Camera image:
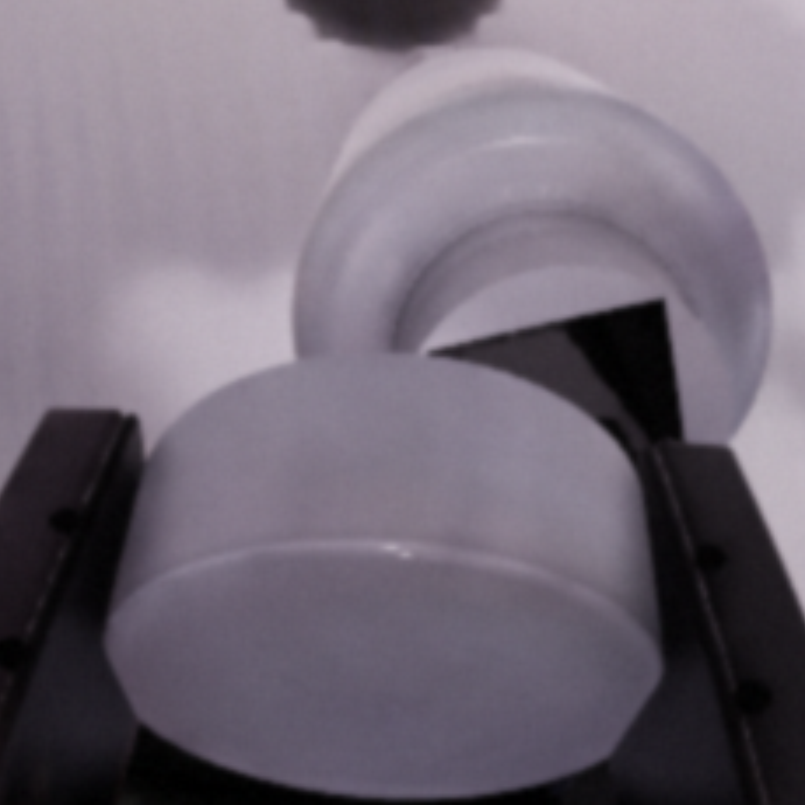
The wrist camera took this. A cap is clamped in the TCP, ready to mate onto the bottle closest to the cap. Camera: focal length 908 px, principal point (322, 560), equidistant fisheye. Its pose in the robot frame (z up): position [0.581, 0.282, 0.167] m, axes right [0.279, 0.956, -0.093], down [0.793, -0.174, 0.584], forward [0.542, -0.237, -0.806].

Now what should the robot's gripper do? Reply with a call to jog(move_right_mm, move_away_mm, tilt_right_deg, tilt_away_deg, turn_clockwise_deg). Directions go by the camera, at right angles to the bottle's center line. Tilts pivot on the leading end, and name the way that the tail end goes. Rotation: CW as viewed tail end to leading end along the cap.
jog(15.8, 0.2, 4, -20, 0)

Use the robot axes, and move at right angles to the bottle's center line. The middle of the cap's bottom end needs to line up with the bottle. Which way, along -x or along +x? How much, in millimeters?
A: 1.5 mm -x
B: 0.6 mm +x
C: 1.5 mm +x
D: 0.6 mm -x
C

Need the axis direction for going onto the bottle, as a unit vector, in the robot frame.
[0.00, 0.00, -1.00]

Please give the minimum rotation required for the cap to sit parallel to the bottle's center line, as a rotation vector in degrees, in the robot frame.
[-6, -20, 0]

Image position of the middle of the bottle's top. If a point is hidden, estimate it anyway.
(568, 429)

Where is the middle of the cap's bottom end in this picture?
(391, 538)

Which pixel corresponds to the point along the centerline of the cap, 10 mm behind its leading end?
(383, 653)

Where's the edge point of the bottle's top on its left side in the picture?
(398, 449)

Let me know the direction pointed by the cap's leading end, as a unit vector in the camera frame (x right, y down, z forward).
[0.09, -0.83, 0.55]

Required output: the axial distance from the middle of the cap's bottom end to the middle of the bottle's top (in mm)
14.5 mm

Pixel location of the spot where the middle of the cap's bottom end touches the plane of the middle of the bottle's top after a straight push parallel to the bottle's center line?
(395, 448)

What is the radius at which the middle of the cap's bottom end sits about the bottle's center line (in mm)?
15.8 mm
